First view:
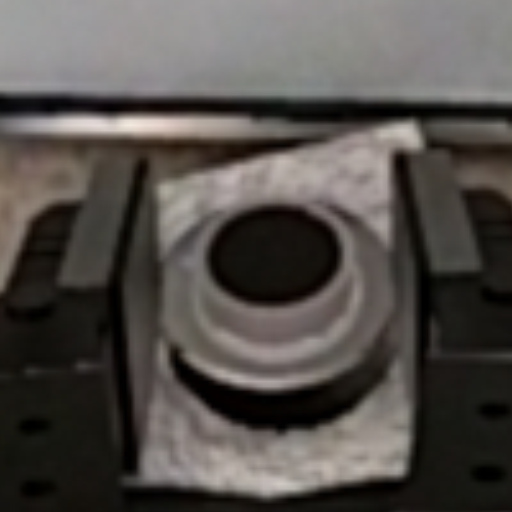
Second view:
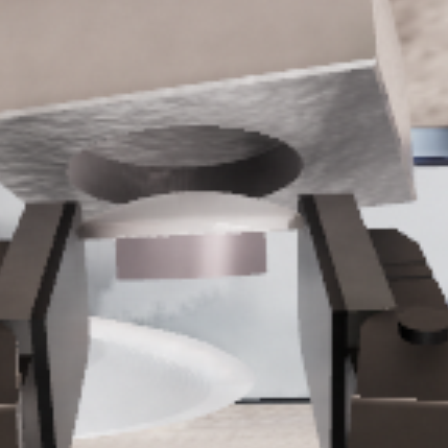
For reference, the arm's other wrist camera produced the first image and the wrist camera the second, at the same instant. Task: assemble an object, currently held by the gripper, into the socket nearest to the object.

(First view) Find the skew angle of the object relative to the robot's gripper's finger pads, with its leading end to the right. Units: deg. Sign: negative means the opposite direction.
1
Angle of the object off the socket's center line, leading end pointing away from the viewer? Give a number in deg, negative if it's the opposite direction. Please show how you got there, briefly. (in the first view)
If it were straight, the object would be seen about 23° from end-on
It's seen about 40° from end-on
Its rear end leans 40 - 23 = 17° away from the viewer, so its leading end points toward the viewer
Answer: -17
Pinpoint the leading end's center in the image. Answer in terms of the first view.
(278, 312)
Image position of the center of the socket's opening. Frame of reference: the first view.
(282, 317)
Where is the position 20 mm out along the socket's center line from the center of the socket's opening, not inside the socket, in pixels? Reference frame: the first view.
(276, 249)
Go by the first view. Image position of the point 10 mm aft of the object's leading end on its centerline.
(274, 258)
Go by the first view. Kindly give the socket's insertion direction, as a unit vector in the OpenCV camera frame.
[-0.01, 0.45, 0.89]
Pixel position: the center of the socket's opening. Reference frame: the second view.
(185, 171)
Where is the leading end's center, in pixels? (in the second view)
(188, 192)
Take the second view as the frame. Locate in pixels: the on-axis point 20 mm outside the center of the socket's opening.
(189, 323)
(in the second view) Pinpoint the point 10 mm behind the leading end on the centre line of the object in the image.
(191, 270)
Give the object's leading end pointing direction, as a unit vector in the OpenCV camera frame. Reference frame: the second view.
[-0.05, -1.00, 0.04]
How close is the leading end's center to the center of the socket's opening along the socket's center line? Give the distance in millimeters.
3.0 mm
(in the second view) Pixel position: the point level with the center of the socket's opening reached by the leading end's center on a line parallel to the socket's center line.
(187, 170)
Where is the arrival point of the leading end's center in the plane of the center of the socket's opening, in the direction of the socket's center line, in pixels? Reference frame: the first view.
(279, 322)
